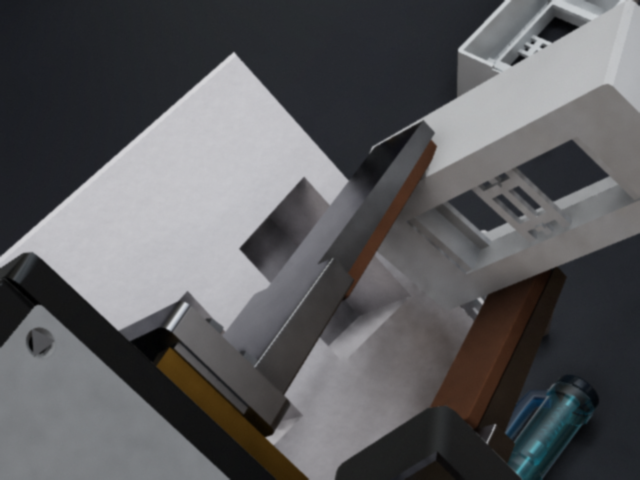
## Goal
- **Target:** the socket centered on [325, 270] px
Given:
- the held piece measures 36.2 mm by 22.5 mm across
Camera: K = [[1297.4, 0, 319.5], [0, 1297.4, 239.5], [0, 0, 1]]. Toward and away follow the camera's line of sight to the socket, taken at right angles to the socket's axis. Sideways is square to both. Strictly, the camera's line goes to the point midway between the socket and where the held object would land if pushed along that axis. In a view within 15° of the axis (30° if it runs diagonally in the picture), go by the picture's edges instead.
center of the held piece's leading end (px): (408, 231)
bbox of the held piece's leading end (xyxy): [336, 149, 475, 315]
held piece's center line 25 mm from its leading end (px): (484, 195)
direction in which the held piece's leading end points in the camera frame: [-0.60, 0.31, 0.73]
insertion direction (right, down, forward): [-0.41, 0.22, 0.88]
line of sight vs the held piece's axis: 46.6 degrees
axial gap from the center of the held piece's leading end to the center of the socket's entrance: 1.78 cm
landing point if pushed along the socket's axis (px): (374, 248)
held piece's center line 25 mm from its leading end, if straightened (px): (464, 204)
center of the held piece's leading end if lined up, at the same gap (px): (358, 254)
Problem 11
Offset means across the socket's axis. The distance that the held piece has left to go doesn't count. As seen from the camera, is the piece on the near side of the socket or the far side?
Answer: far
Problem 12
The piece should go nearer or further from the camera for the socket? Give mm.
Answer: Nearer, 14.7 mm.
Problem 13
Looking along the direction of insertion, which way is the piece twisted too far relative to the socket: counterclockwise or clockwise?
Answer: counterclockwise
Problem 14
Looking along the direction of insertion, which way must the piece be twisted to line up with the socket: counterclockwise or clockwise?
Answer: clockwise
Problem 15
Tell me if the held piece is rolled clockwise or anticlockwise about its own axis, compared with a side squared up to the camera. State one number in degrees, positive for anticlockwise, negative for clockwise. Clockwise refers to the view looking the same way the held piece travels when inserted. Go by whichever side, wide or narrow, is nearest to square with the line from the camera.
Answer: 31.4
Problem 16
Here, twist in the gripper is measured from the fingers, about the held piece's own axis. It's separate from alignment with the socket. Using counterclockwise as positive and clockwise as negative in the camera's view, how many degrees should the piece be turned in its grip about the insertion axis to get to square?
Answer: -6.4°
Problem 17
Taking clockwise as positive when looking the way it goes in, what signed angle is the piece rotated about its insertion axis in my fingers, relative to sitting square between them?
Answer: -6.4°
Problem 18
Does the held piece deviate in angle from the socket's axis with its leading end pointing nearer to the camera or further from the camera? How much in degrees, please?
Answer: nearer, 14.9 degrees
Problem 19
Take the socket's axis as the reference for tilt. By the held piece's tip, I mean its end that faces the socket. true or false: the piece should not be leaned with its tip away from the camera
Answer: false
